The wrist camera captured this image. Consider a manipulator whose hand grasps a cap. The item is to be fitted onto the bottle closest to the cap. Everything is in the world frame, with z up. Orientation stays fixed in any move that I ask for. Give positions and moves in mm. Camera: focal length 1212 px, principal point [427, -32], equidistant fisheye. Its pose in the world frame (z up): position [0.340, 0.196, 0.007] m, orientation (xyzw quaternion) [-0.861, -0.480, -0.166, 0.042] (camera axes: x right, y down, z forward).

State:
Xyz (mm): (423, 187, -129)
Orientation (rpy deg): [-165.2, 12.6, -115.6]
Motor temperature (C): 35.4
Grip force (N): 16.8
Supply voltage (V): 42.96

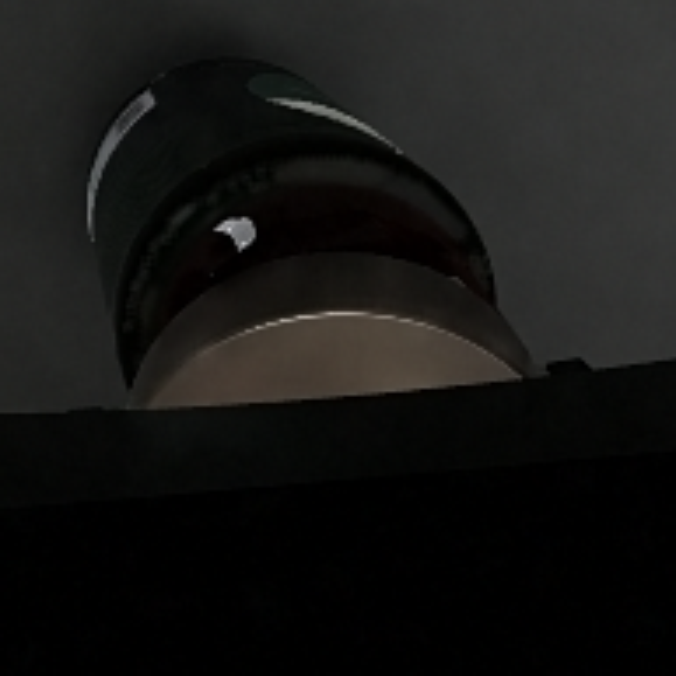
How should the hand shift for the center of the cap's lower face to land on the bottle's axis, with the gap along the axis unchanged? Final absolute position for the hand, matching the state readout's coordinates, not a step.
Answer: (428, 193, -129)

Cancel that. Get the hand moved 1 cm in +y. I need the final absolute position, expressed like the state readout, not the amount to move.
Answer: (423, 197, -129)

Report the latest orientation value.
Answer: [-165.2, 12.6, -115.6]
